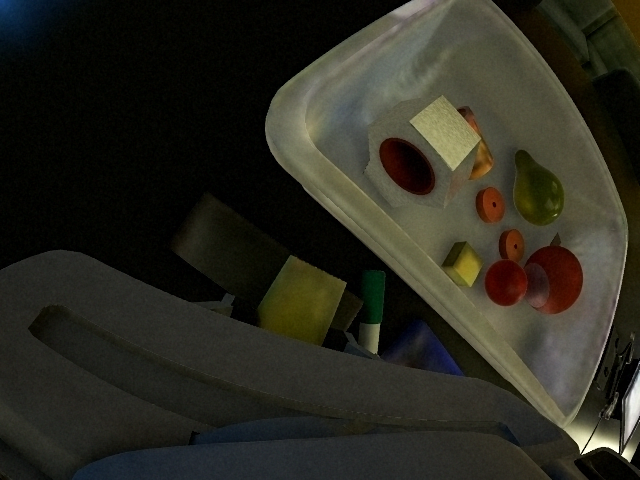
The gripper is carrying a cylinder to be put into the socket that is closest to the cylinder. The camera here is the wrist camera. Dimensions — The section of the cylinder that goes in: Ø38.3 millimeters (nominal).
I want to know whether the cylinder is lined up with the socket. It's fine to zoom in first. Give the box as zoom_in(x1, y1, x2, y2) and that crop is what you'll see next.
zoom_in(200, 40, 560, 400)
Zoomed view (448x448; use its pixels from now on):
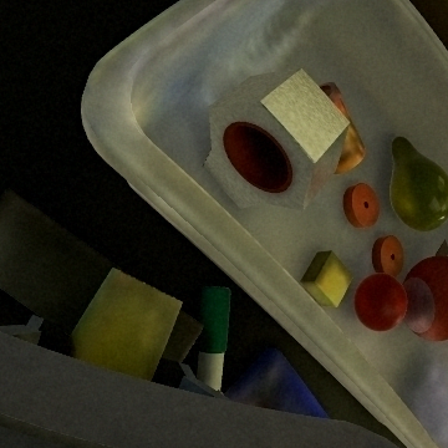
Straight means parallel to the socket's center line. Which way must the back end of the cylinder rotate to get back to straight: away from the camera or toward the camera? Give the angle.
Toward the camera, 10°
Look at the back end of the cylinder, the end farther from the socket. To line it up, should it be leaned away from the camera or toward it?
Toward it
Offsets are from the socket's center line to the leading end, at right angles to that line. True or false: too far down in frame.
True
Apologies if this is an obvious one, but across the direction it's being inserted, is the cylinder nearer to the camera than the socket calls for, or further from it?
nearer
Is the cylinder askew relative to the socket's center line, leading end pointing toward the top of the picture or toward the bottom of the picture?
up
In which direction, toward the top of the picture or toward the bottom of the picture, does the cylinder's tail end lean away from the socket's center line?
down
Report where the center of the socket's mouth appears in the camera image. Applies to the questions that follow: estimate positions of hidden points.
(256, 158)
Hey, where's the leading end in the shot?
(147, 284)
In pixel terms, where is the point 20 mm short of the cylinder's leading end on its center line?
(126, 328)
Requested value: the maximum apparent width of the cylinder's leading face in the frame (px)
79
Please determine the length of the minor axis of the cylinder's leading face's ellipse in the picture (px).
2
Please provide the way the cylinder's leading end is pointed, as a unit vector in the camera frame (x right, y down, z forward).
[0.45, -0.89, 0.08]
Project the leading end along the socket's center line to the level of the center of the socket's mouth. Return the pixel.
(272, 163)
